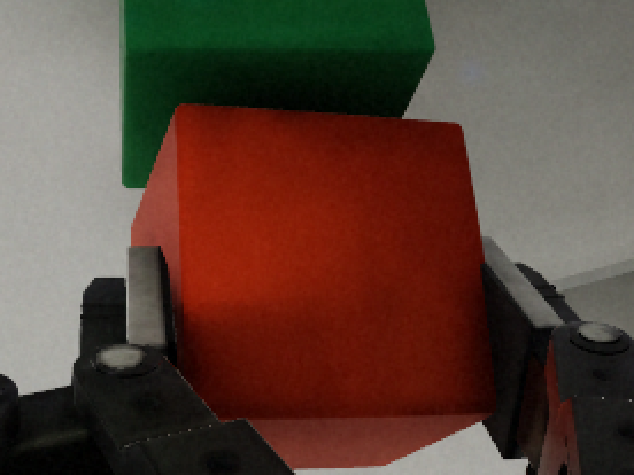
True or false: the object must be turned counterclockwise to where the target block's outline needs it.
True
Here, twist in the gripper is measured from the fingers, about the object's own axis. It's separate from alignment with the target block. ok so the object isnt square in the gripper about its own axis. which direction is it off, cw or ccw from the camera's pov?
cw
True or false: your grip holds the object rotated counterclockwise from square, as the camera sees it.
False
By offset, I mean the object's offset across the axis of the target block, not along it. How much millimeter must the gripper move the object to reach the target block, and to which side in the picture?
3 mm to the left
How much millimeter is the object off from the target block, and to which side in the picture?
3 mm to the right
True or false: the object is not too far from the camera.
False
